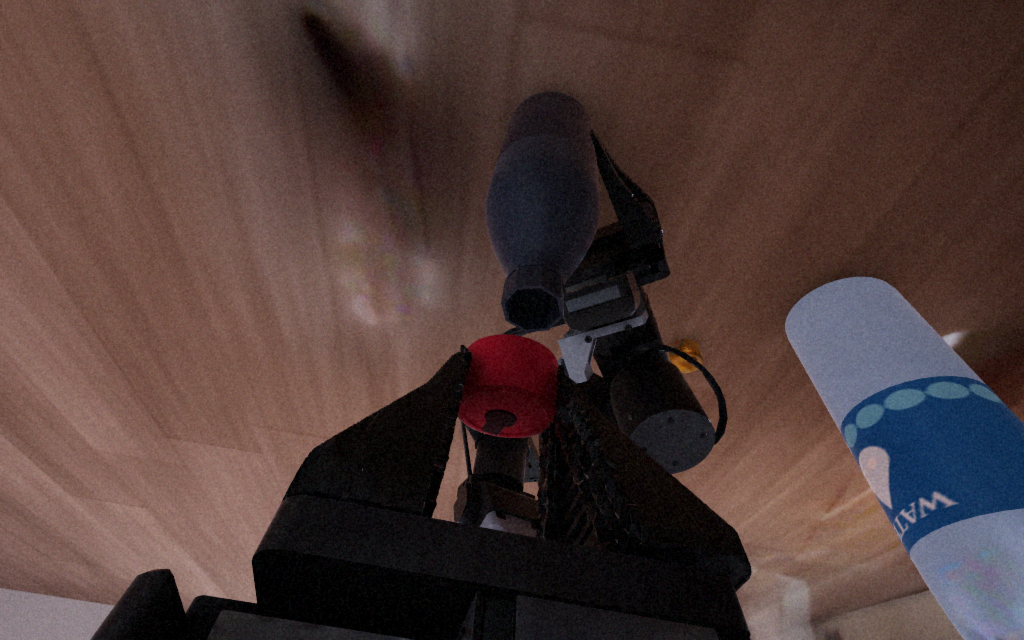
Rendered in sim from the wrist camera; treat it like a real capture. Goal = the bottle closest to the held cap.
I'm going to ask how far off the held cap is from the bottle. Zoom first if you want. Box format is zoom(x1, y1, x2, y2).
zoom(430, 210, 680, 460)
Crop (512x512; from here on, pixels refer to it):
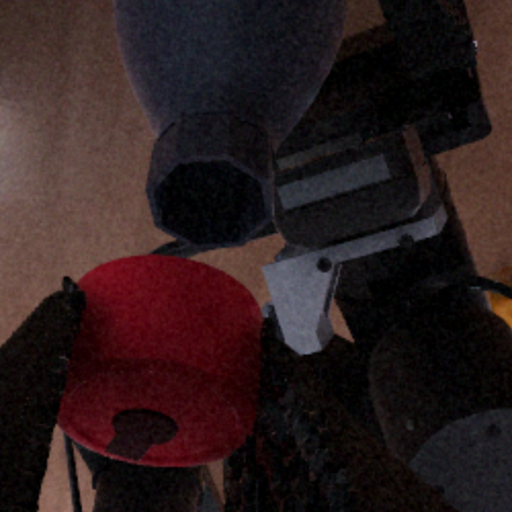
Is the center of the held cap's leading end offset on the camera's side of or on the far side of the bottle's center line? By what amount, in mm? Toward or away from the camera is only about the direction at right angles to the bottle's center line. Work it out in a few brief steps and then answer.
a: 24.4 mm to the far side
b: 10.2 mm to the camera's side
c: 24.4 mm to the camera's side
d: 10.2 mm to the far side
Leading end at (164, 316), bottle at (209, 204)
Gap along the axis ≈ 40.6 mm
Pushed straight on, it lands at (185, 161)
Its miss has a component of 39.3 px towards the camera
Scale that way ≈ 3.87 px/mm
Offset = 39.3 / 3.87 = 10.2 mm
Final answer: b
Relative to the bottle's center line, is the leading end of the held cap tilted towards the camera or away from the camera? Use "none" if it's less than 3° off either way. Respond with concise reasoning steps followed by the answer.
Leading end at (164, 316)
10 mm back along its center line: (158, 368)
If it were straight, that would be at (158, 364)
The difference has a component of 4.1 px away from the camera
At about 4.08 px/mm, that's 4.1 / 4.08 = 1.0 mm
Its back end leans asin(1.0 / 10) = 6° that way, so its leading end points towards the camera
Final answer: Towards
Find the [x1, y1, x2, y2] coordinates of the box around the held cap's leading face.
[67, 253, 263, 371]
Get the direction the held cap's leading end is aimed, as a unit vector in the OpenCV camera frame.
[0.10, -0.74, 0.66]
